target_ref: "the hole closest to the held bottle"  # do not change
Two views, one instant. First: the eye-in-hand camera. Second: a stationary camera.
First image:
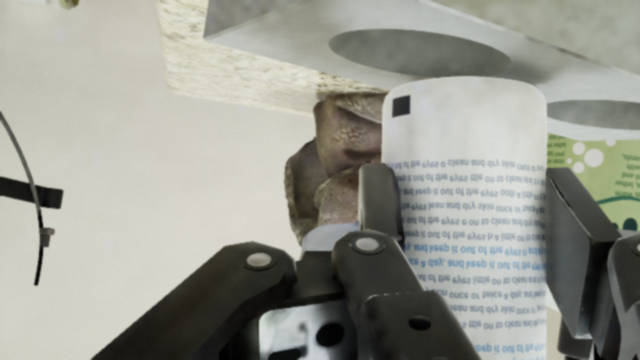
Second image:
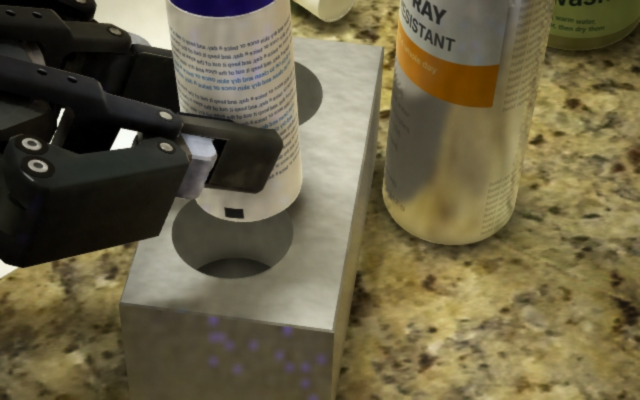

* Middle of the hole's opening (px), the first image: (418, 56)
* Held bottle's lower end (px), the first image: (463, 90)
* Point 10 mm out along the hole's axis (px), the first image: (412, 100)
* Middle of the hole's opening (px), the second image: (232, 231)
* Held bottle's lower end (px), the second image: (247, 189)
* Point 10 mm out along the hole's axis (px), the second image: (232, 211)
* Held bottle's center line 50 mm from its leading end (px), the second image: (235, 70)
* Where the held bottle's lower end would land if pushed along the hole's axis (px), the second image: (247, 197)
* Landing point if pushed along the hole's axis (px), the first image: (465, 73)
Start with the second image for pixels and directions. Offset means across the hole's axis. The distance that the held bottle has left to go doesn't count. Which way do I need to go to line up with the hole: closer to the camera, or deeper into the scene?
Closer to the camera.
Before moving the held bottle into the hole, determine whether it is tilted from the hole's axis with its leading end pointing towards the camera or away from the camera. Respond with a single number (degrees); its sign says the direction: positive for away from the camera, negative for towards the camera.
-6
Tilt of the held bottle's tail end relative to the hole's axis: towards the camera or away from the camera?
Away
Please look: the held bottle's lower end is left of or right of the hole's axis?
Right
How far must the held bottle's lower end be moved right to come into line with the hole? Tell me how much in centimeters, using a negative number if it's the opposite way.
-0.53
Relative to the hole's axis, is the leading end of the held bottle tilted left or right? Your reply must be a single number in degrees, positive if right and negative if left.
4
